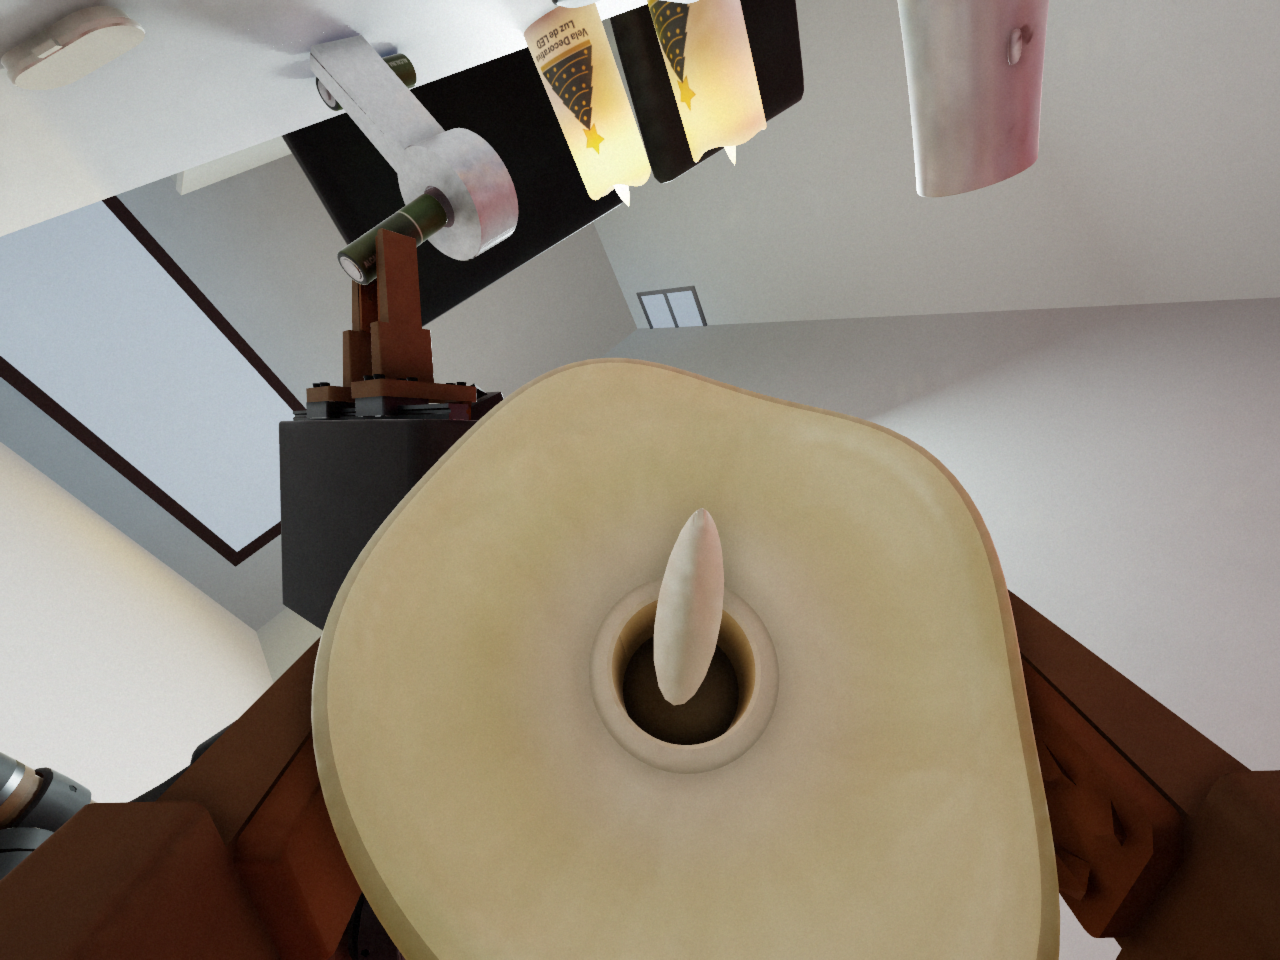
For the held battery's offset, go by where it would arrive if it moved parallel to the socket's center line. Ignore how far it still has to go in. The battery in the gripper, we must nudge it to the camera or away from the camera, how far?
Away from the camera, 2.7 mm.
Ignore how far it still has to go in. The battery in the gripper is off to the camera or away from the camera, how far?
To the camera, 2.7 mm.
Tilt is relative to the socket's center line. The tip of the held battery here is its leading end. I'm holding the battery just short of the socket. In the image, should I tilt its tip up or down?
Down
